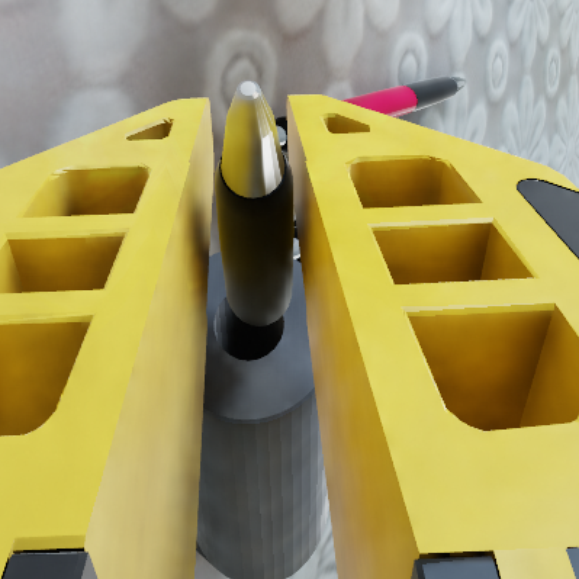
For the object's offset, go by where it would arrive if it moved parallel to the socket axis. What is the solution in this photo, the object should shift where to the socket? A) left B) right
A
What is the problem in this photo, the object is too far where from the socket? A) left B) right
B
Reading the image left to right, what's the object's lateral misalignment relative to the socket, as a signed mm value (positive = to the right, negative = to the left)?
+2 mm
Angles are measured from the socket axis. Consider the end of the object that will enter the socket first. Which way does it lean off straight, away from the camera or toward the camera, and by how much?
Away from the camera, 16°
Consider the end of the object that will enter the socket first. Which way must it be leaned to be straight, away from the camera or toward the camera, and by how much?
Toward the camera, 16°
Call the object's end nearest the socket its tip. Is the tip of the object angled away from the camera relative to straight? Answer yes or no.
yes
